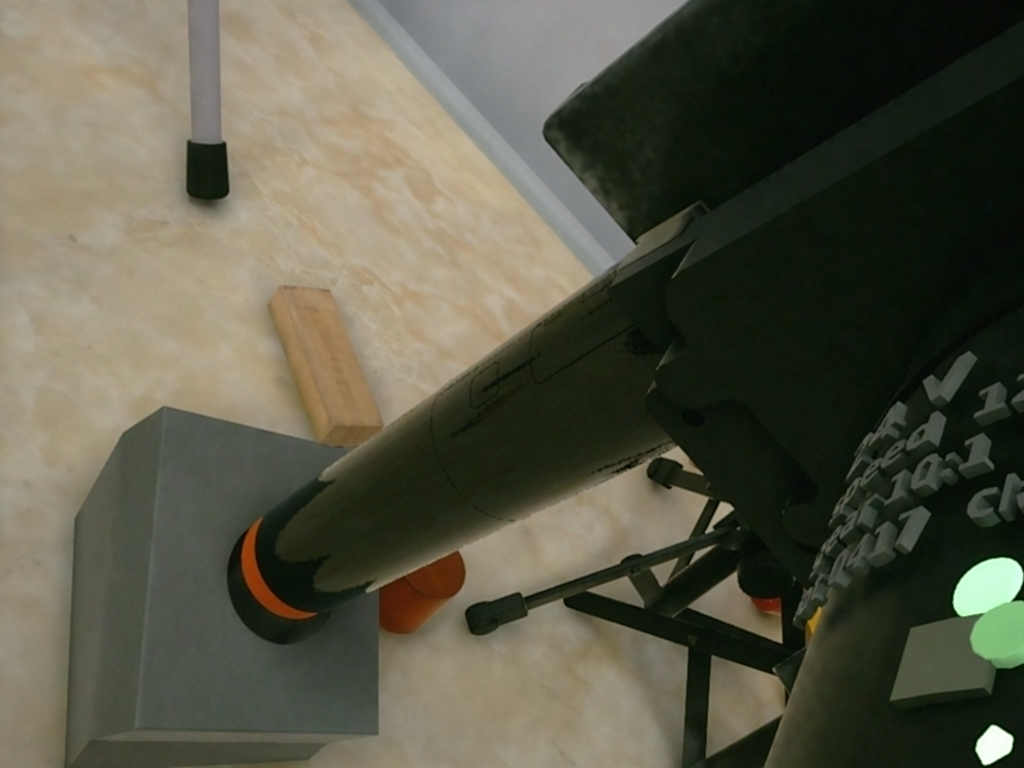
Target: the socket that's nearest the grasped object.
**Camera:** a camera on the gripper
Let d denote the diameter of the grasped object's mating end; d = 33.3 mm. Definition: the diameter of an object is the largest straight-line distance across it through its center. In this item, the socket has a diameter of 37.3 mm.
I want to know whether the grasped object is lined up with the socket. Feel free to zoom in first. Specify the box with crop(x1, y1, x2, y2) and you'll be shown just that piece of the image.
crop(30, 268, 530, 768)
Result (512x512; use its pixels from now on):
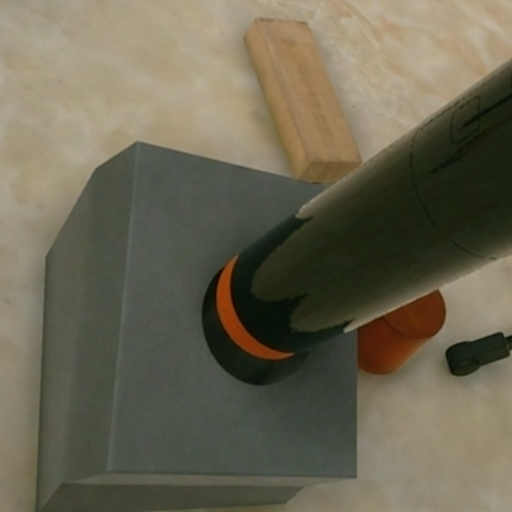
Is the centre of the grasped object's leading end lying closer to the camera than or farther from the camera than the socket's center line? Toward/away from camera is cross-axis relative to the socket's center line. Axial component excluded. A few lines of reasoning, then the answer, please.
Leading end at x=266, y=304, socket at x=260, y=319
Gap along the axis ≈ 12.1 mm
Pushed straight in, it lands at x=243, y=312
Its miss has a component of 14.0 px closer to the camera
Scale that way ≈ 3.04 px/mm
Offset = 14.0 / 3.04 = 4.6 mm
=> closer
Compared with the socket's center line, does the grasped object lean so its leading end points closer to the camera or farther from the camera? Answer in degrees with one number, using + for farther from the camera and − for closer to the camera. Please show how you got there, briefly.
Leading end at x=266, y=304
50 mm back along its center line: x=369, y=243
If it were straight, that would be at x=378, y=262
The difference has a component of 2.0 px closer to the camera
At about 3.13 px/mm, that's 2.0 / 3.13 = 0.6 mm
Its rear end leans asin(0.6 / 50) = 1° that way, so its leading end points farther from the camera
=> 1
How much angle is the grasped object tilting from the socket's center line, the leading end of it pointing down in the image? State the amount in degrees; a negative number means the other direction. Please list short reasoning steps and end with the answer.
Leading end at x=266, y=304
50 mm back along its center line: x=369, y=243
If it were straight, that would be at x=378, y=262
The difference has a component of 20.9 px up in the image
At about 4.09 px/mm, that's 20.9 / 4.09 = 5.1 mm
Its rear end leans asin(5.1 / 50) = 6° that way, so its leading end points down in the image
=> 6
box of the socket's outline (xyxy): [201, 256, 314, 385]
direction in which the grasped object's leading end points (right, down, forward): [-0.64, 0.41, 0.65]
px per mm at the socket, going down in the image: 3.5
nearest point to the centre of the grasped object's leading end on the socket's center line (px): x=284, y=311
